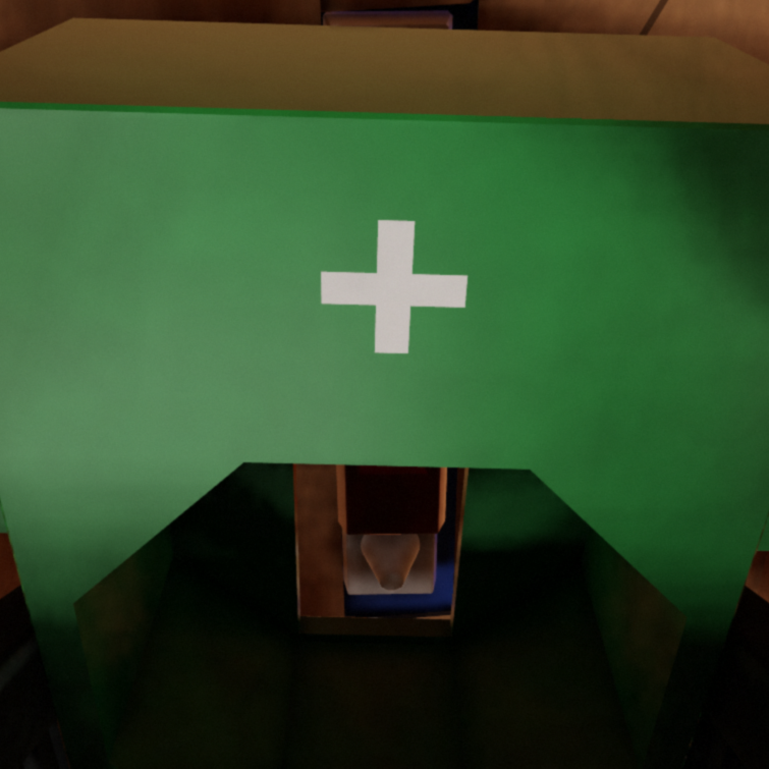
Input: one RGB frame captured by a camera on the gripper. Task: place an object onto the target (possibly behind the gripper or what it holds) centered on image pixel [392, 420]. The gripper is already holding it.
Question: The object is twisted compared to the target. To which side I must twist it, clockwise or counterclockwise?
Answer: Counterclockwise
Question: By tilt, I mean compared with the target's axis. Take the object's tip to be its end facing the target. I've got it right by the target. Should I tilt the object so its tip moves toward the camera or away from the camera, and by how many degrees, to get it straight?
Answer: Tip away from the camera, 2.7°
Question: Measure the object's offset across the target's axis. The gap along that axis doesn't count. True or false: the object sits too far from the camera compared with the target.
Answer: False
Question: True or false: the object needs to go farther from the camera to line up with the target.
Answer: True
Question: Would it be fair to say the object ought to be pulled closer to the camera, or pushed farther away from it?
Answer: pushed
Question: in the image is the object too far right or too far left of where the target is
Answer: too far left
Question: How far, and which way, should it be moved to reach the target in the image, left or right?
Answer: 1.9 mm right
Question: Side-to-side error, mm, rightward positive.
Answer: -1.9 mm
